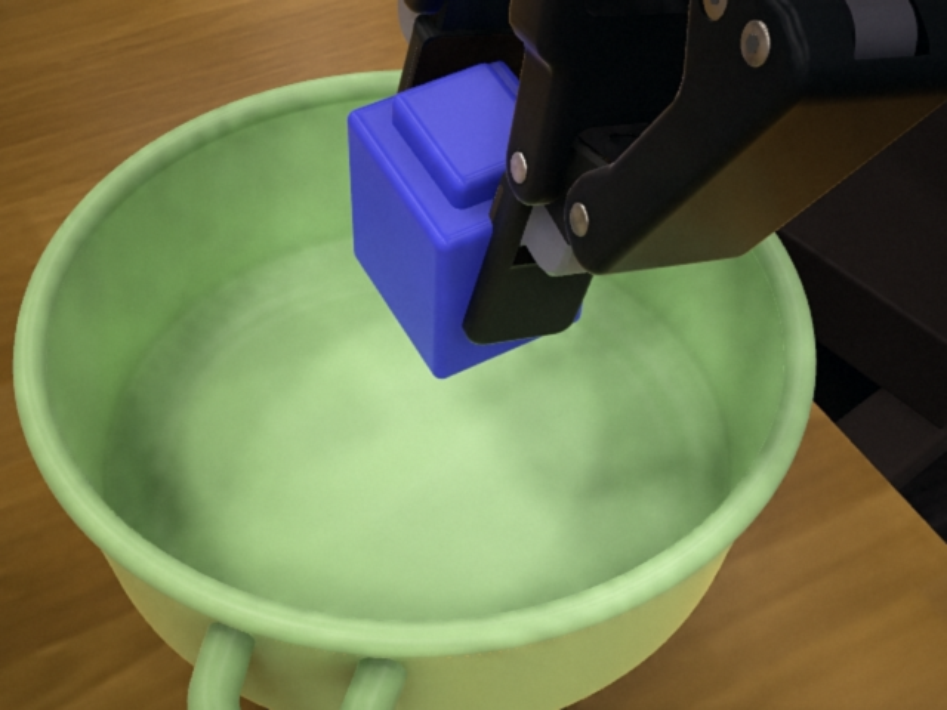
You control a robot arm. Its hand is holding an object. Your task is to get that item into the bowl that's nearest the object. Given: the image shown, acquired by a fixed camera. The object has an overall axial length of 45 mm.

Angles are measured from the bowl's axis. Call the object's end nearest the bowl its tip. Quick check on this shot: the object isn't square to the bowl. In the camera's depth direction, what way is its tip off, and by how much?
Away from the camera, 6.7°
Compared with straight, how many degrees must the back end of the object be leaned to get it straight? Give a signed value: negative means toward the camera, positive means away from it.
+6.7°
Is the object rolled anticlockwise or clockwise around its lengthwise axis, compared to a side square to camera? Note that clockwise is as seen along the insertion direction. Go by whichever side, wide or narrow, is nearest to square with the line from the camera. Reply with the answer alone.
Anticlockwise
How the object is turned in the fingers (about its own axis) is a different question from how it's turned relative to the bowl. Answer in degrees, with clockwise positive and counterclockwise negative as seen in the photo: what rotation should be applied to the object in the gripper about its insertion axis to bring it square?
+7.3°
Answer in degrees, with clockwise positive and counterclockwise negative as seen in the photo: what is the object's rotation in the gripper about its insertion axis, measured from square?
-7.3°
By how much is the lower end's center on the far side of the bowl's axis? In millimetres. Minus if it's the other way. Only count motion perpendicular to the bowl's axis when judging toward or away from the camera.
-1
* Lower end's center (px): [465, 288]
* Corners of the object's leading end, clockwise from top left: [351, 254], [491, 199], [583, 322], [437, 386]
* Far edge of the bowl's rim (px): [423, 77]
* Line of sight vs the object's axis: 38.9 degrees
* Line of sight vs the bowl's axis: 45.0 degrees
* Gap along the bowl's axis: 4 mm
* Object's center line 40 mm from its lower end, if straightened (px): [470, 124]
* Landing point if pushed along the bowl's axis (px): [465, 304]
